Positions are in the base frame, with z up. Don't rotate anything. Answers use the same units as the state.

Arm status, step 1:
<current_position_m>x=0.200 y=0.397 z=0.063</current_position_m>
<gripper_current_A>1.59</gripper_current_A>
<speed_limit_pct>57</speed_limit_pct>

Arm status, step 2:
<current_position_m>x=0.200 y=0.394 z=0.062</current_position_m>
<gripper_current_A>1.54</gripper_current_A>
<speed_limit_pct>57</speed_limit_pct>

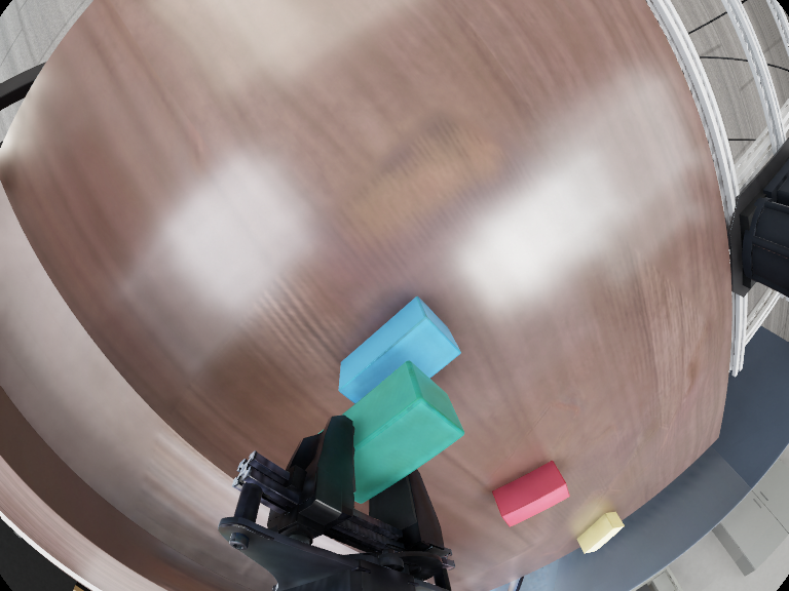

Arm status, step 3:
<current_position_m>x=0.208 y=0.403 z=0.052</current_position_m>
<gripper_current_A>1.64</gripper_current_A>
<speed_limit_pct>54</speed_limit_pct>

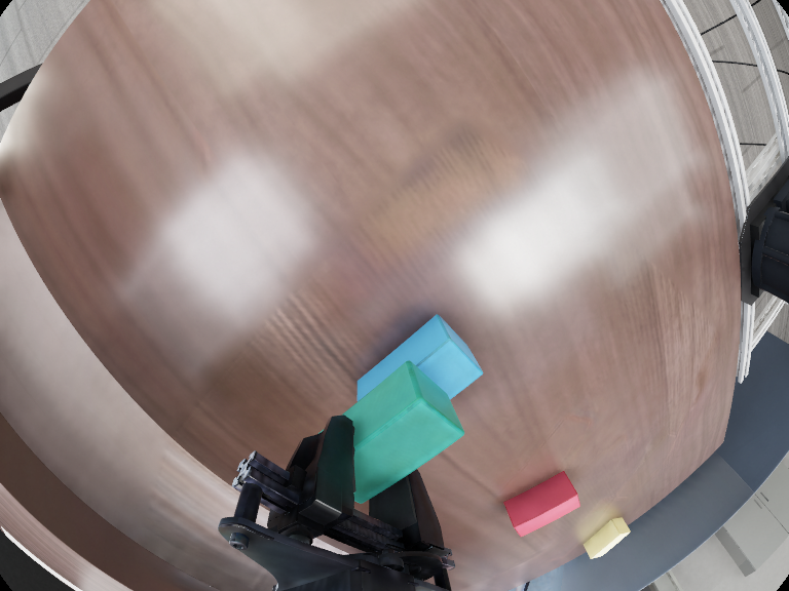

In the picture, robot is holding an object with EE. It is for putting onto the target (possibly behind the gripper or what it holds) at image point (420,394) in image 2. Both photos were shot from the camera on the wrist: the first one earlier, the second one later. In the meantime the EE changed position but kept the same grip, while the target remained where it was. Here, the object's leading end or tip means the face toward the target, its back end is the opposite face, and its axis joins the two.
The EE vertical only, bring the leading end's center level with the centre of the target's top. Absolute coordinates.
x=0.208 y=0.403 z=0.043
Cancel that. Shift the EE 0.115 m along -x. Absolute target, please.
x=0.093 y=0.403 z=0.052
